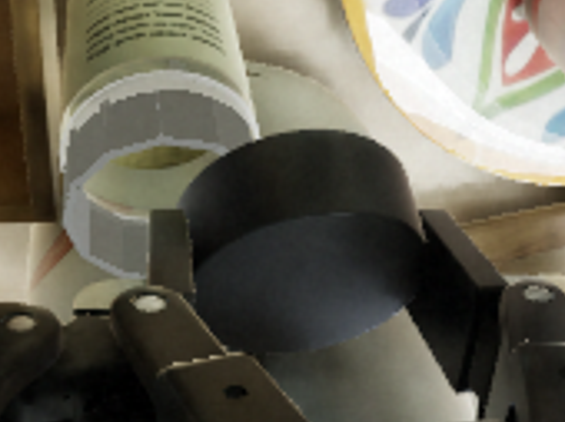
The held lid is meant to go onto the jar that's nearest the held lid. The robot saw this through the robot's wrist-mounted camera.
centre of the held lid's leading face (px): [292, 212]
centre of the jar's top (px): [167, 217]
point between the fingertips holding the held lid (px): [295, 249]
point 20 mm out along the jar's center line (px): [173, 290]
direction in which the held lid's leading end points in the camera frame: [-0.02, -0.68, 0.73]
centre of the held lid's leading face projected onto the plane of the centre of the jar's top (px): [288, 197]
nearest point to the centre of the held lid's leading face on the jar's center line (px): [168, 233]

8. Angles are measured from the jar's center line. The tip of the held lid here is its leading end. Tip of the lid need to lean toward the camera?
No
